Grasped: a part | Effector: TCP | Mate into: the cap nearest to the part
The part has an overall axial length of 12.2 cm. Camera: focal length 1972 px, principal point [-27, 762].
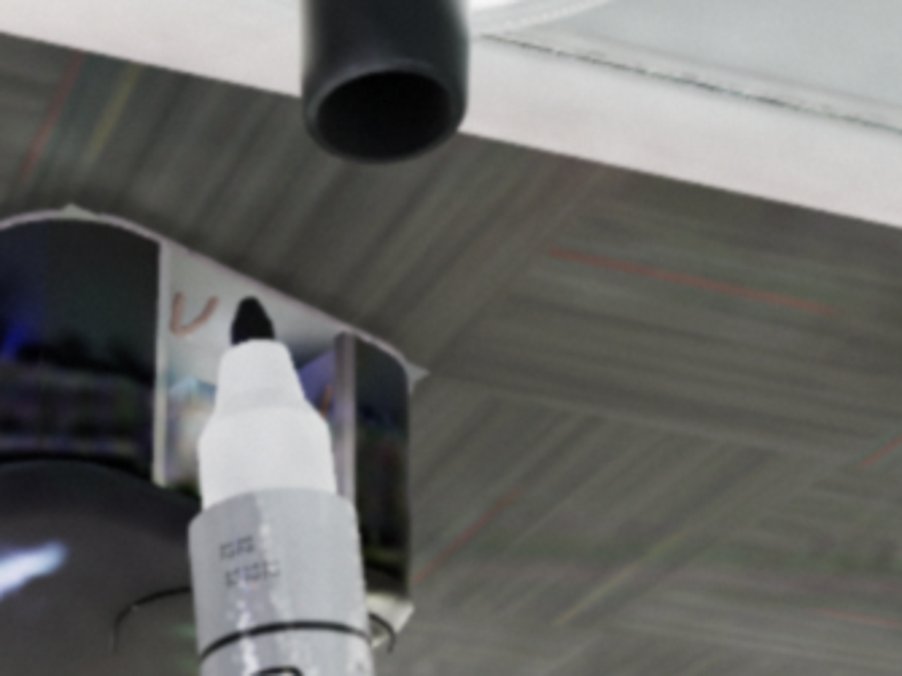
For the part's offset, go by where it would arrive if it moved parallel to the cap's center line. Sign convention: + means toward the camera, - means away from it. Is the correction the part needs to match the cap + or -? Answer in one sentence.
The correction is +.
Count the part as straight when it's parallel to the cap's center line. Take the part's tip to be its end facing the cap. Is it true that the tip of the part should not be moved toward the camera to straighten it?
Yes
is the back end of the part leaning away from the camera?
yes
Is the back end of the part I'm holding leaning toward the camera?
No.
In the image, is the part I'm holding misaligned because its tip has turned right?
No
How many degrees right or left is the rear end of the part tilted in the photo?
6° right.
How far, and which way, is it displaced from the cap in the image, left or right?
13.1 mm left
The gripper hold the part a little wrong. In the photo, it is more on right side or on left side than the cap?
Left side
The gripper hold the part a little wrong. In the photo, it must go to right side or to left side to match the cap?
Right side
